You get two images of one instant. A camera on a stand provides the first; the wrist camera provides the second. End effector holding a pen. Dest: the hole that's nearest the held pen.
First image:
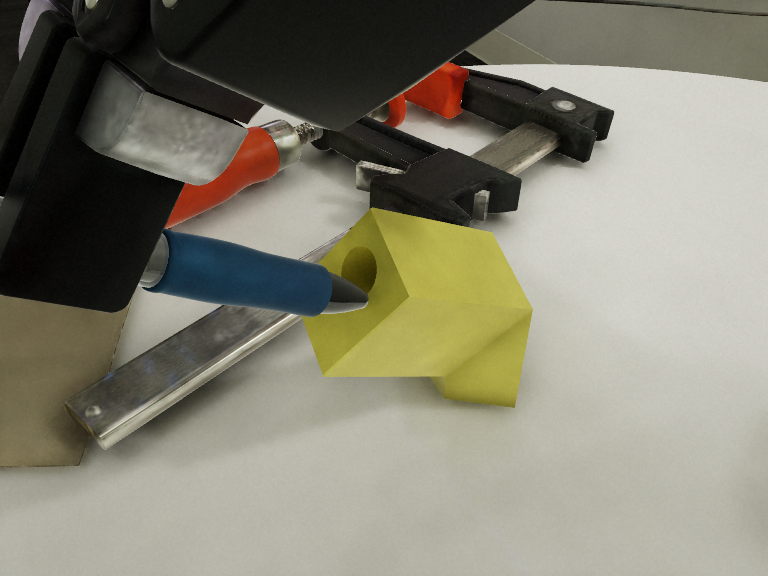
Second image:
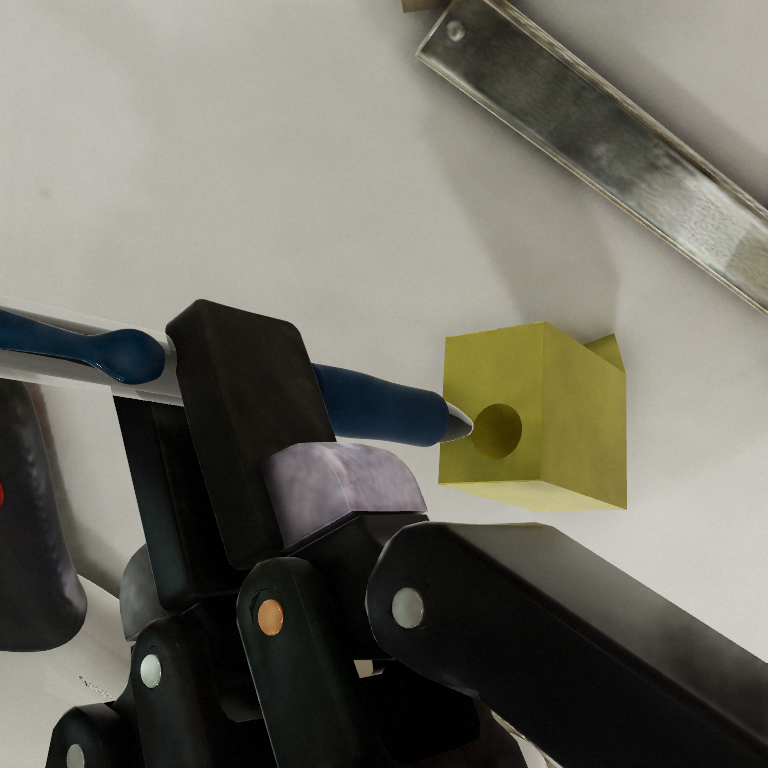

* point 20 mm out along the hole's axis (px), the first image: (289, 263)
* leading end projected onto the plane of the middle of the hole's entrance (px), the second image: (468, 427)
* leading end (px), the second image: (465, 426)
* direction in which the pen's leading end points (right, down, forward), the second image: [0.59, 0.14, 0.79]
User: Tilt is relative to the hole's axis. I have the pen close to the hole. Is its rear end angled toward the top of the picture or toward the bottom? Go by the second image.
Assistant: Bottom
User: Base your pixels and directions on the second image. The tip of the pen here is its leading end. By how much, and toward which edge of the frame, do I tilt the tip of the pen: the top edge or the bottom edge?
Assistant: 5° toward the bottom edge
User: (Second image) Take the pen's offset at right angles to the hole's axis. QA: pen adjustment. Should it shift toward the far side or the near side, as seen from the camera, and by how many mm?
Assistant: Near side, 7.0 mm
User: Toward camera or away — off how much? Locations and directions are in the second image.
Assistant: 7.0 mm away from the camera.
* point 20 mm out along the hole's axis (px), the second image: (444, 410)
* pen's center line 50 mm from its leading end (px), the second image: (313, 396)
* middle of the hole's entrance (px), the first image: (358, 272)
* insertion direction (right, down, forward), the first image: [0.72, 0.08, 0.69]
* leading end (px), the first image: (362, 300)
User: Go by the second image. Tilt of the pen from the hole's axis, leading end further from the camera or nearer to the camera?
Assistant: further
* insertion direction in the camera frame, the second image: [0.60, 0.24, 0.76]
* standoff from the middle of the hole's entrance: 0.9 mm
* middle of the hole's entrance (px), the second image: (496, 431)
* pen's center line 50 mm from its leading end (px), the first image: (174, 262)
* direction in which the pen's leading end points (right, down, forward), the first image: [0.65, 0.15, 0.74]
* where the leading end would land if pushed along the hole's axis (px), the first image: (365, 300)
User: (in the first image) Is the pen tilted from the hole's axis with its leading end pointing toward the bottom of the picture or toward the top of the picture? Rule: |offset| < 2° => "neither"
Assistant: down
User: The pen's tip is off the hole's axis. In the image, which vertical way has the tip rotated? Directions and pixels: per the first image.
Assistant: Down
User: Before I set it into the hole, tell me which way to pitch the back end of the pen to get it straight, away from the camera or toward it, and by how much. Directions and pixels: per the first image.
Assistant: Away from the camera by 4°
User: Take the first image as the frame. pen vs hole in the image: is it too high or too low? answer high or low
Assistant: low
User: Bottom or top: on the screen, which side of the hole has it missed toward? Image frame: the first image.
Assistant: bottom
